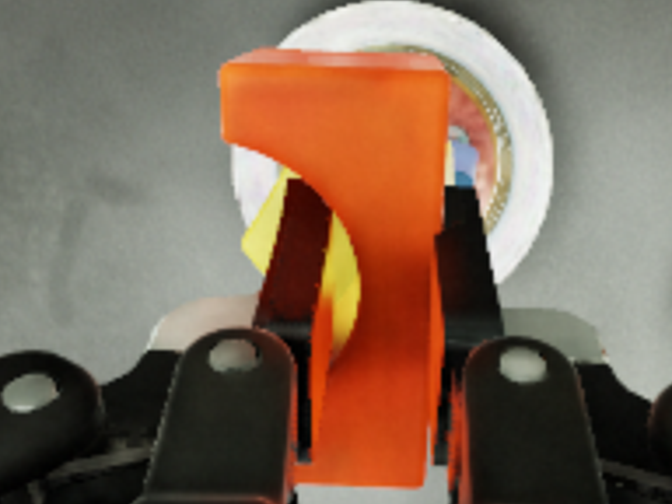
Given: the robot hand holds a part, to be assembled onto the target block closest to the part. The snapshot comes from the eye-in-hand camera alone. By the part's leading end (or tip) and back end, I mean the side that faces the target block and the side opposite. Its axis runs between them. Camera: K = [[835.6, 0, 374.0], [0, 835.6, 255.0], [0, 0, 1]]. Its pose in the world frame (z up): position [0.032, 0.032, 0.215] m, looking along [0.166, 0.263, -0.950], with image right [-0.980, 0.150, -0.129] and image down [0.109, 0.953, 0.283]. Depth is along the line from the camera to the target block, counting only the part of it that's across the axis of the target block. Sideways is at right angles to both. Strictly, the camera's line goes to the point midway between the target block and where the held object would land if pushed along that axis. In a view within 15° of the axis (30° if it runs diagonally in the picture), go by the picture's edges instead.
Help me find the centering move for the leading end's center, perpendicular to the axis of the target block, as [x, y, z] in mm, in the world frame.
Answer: [2.0, 5.1, 0.0]
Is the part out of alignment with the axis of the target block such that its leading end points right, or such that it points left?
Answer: left
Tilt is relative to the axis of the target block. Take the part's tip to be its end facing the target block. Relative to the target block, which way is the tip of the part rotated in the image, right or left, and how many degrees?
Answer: Left, 6 degrees
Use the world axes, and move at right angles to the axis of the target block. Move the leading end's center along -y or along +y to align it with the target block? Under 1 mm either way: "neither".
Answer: +y
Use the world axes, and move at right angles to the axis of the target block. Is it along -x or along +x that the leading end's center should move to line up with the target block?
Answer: +x
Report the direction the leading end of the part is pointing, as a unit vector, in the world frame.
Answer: [0.11, -0.03, -0.99]
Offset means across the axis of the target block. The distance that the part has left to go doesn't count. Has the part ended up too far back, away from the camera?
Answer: No
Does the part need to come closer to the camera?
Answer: No.
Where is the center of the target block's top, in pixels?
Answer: (347, 242)
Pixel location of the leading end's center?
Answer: (341, 234)
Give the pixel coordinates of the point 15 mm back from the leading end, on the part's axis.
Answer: (336, 261)
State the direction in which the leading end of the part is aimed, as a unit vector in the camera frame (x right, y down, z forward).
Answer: [0.02, -0.30, 0.95]
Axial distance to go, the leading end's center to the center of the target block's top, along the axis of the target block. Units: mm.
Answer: 14.1 mm
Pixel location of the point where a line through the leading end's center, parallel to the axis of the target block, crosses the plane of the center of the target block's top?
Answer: (354, 214)
